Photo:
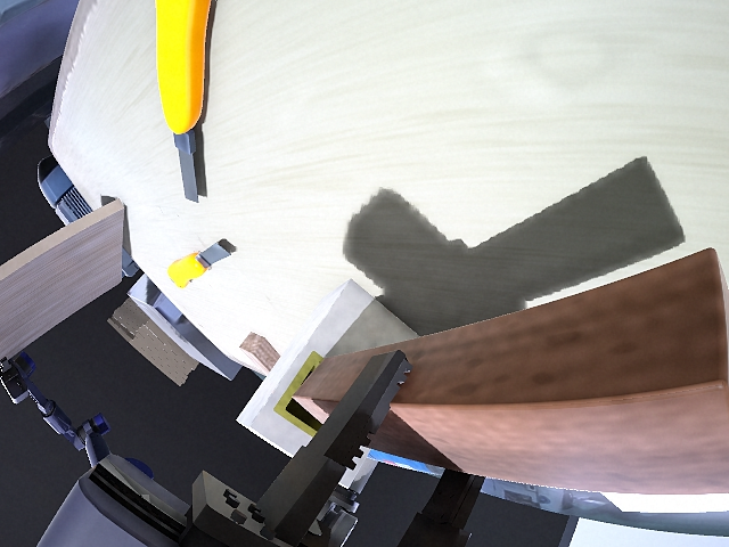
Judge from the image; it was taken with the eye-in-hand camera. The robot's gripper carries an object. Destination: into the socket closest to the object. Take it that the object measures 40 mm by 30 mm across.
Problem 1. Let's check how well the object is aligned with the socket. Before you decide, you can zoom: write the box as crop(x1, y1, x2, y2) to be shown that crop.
crop(200, 170, 560, 530)
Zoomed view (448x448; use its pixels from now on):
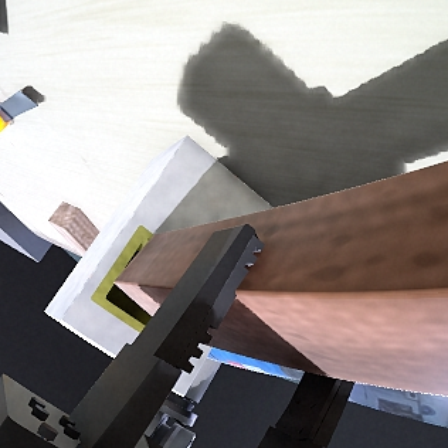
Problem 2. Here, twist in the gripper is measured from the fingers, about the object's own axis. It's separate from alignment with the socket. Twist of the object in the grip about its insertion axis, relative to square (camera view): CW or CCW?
CW
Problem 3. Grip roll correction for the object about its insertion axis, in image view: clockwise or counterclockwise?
counterclockwise
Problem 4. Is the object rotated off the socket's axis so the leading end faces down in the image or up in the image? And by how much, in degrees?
1 deg up
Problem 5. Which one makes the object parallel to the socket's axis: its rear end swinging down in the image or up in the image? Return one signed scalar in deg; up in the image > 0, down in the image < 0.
+1
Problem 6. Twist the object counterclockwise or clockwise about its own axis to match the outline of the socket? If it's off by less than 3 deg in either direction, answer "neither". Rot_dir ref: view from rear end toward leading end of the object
Counterclockwise
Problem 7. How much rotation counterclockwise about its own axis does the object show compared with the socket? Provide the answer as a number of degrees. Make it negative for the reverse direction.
-7
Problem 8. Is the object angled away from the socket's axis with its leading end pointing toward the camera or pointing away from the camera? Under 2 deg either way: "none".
none
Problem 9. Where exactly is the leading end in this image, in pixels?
(164, 285)
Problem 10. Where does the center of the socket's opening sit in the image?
(162, 294)
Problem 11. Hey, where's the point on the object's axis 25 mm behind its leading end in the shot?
(187, 287)
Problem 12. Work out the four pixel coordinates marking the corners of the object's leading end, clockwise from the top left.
(153, 233), (212, 288), (175, 336), (112, 281)
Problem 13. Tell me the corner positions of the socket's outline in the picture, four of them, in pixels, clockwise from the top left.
(144, 237), (214, 289), (180, 348), (104, 298)
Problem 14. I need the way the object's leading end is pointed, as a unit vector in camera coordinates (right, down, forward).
[-0.45, 0.28, 0.85]
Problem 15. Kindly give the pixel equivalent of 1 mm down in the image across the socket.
2.1
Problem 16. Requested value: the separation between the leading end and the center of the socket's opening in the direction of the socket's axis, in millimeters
3
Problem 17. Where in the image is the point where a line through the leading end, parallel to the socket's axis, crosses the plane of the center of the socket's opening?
(161, 285)
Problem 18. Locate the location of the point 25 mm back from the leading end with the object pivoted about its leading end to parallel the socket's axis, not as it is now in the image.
(187, 286)
